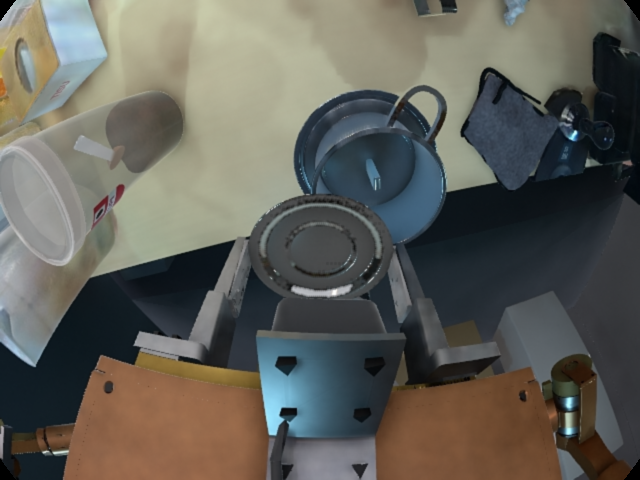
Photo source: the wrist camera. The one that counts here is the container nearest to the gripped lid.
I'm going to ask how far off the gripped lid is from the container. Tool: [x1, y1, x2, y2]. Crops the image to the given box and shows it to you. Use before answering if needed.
[170, 20, 510, 360]
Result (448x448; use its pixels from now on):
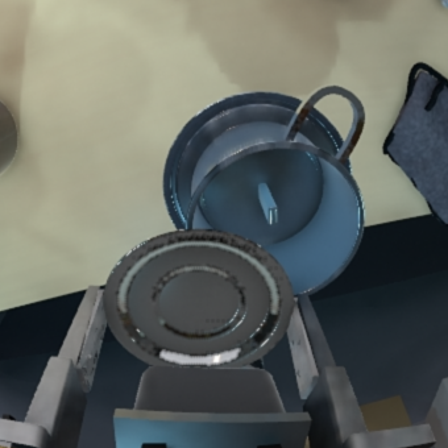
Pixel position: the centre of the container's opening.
[278, 232]
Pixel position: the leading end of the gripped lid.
[198, 302]
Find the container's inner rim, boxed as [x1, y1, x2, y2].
[192, 149, 357, 298]
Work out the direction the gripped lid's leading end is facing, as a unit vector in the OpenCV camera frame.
[0.01, -0.61, 0.79]
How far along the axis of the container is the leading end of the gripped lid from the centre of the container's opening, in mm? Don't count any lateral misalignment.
7.2 mm
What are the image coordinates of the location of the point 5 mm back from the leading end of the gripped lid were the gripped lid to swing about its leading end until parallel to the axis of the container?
[198, 311]
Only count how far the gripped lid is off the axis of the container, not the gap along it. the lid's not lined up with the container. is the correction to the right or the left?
to the right
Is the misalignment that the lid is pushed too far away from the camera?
Yes
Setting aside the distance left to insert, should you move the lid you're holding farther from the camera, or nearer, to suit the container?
Nearer
